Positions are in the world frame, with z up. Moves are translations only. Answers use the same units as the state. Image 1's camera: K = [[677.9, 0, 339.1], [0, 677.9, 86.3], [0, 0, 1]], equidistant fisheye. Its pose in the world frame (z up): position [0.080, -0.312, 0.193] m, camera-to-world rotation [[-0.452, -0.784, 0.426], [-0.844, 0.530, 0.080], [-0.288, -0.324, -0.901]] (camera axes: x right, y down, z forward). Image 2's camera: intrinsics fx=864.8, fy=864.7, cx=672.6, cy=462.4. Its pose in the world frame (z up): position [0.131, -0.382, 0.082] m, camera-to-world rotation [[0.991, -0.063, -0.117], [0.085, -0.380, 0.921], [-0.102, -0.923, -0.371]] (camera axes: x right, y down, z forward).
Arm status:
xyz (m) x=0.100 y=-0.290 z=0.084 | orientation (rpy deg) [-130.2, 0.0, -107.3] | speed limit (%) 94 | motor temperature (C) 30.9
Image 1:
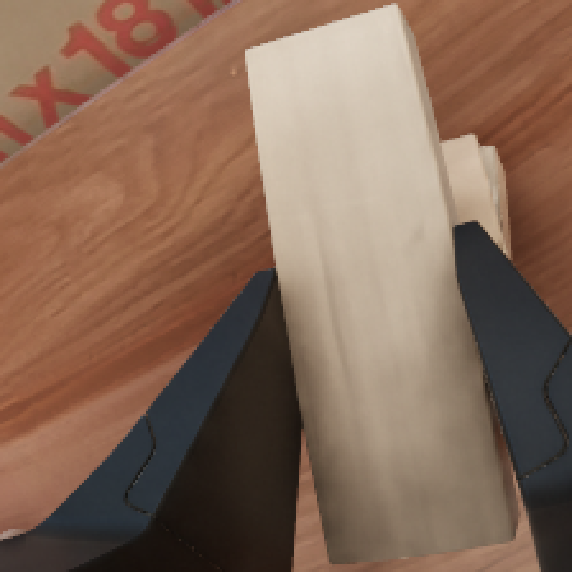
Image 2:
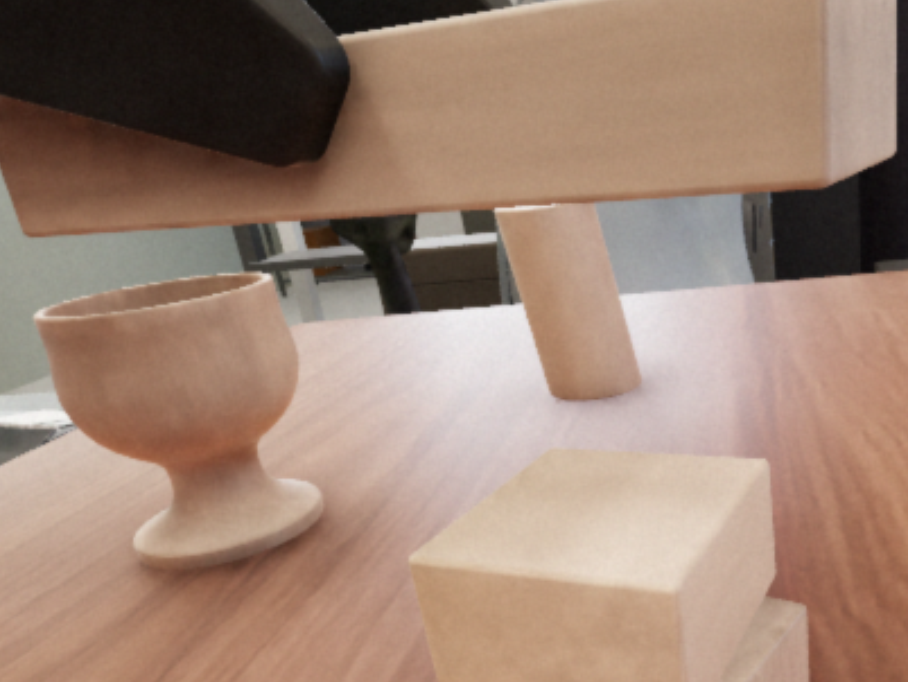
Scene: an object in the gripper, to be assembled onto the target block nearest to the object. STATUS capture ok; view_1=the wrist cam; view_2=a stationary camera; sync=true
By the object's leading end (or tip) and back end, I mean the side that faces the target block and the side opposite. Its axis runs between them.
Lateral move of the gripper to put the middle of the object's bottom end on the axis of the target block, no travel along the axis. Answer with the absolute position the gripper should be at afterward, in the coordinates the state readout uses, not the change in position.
x=0.115 y=-0.301 z=0.084

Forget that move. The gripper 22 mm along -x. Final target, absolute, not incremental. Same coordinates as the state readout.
x=0.078 y=-0.290 z=0.084

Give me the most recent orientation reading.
[-130.2, 0.0, -107.3]
